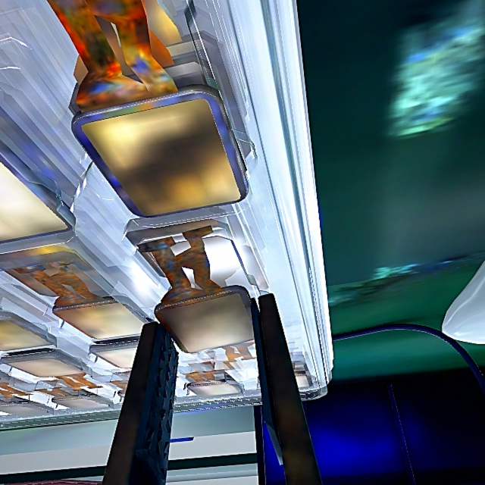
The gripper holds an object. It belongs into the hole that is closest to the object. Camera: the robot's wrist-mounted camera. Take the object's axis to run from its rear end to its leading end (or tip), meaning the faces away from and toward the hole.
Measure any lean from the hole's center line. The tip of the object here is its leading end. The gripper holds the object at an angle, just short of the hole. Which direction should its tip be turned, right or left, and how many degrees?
Right, 4 degrees
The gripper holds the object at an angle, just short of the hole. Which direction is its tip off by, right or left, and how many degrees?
Left, 4 degrees
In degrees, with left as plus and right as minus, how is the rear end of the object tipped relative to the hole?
-4°
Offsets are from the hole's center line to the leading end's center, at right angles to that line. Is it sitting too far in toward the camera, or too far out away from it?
Too far out away from it
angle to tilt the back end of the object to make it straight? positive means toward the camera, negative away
-9°
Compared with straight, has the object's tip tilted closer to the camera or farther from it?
Farther from the camera.
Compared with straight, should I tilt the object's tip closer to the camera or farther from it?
Closer to the camera.
